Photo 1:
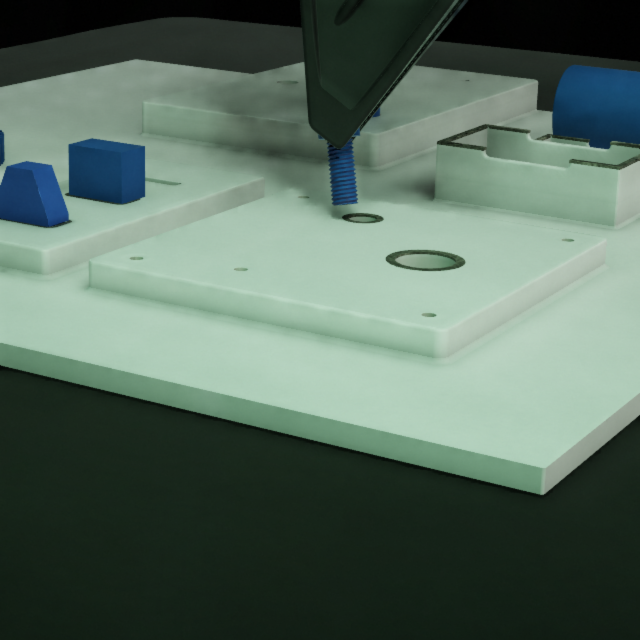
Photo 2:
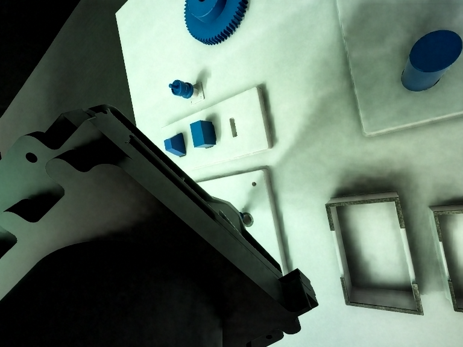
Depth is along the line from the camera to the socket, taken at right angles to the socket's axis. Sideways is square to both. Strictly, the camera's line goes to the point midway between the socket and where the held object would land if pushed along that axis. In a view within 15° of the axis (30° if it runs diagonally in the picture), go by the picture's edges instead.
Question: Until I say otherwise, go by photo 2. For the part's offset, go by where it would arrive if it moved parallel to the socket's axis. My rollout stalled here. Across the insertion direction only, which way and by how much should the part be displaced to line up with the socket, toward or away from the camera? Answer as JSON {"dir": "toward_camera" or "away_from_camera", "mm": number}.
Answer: {"dir": "toward_camera", "mm": 3}
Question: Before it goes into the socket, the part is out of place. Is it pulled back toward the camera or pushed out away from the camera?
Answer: Pushed out
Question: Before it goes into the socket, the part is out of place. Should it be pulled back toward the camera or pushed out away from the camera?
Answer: Pulled back
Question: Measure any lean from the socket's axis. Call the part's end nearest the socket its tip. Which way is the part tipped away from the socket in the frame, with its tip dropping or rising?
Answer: dropping
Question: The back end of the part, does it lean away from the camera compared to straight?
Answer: No
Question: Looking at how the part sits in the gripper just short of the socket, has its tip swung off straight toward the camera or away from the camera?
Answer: Its tip has swung 12° away from the camera.
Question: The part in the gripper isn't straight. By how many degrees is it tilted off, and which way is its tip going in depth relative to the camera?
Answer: 12°, tip away from the camera
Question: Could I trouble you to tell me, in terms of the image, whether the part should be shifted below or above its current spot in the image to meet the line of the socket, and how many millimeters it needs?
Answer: Below, 5 mm
